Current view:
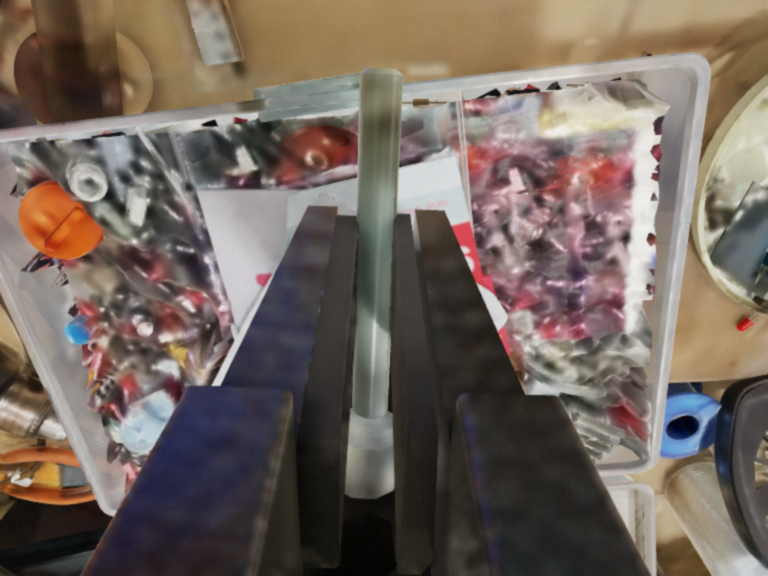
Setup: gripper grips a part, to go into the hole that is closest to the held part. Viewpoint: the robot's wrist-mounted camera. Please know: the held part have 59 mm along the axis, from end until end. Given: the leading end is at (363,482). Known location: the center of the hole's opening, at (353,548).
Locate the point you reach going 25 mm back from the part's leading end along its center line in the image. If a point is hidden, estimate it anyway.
(373,333)

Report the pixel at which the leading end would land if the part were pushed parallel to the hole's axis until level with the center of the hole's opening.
(367,511)

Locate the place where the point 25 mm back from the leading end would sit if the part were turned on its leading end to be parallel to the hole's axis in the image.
(345,341)

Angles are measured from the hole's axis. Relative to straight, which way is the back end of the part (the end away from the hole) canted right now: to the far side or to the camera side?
Far side

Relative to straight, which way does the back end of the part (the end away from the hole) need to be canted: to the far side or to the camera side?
Camera side

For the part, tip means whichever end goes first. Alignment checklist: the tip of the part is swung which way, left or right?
left

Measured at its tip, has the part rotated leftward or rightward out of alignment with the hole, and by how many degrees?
Leftward, 9°

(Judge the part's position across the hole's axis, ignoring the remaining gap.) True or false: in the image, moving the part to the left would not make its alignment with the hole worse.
True

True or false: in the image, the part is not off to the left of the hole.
True

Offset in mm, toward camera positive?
-6.4 mm

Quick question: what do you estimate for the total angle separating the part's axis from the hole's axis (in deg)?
10 deg
